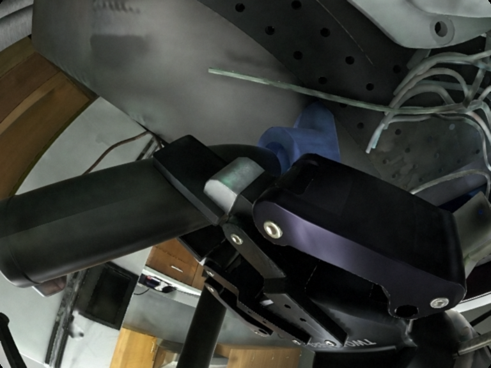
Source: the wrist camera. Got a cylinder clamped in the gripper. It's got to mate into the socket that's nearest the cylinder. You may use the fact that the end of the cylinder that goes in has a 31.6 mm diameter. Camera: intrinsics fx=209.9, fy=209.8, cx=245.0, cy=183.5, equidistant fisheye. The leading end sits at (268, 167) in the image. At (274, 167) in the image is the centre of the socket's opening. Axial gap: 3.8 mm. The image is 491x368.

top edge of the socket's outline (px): (272, 141)
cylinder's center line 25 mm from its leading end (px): (234, 177)
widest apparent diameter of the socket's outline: 52 px
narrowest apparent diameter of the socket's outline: 30 px
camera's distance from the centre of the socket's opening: 13.1 cm
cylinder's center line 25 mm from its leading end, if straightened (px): (231, 170)
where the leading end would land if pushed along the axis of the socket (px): (273, 167)
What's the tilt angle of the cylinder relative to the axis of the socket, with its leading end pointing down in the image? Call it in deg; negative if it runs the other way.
-9.0
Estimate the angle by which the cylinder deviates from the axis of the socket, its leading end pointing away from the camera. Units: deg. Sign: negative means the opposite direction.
7.6
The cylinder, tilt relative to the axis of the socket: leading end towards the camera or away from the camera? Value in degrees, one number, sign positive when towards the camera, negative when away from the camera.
-7.6
